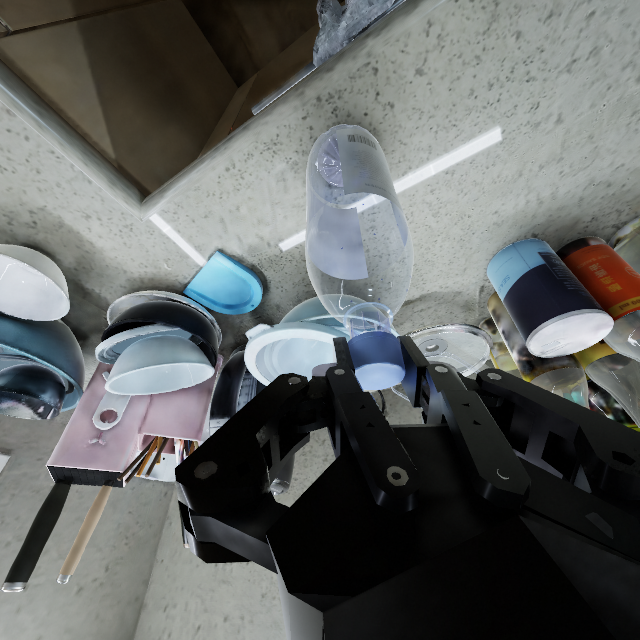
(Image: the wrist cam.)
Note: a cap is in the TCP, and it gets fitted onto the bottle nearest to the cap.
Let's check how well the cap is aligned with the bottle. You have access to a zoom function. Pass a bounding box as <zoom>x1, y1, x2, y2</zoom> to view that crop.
<zoom>320, 280, 430, 390</zoom>
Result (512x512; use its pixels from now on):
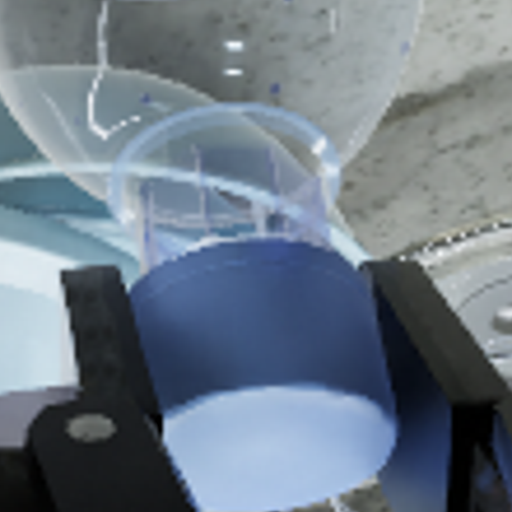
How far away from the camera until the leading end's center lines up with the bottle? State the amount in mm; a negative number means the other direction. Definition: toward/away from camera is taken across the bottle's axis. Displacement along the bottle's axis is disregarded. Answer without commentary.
+5.6
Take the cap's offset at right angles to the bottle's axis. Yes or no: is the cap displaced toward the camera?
Yes
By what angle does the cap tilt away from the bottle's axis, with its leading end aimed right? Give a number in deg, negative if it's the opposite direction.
-0.1
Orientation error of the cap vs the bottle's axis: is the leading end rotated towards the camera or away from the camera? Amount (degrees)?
Towards, 1.0°
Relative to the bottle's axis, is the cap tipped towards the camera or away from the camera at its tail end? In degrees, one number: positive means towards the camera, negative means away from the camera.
-1.0
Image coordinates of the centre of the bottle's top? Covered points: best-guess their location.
(239, 293)
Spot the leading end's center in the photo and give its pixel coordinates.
(242, 314)
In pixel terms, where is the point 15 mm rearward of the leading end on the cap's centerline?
(259, 426)
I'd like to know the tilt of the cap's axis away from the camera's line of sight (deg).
56.2°
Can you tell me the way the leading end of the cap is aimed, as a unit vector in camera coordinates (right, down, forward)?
[-0.02, -0.77, 0.64]
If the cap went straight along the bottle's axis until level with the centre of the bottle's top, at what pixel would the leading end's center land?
(235, 266)
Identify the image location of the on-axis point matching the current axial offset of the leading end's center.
(246, 341)
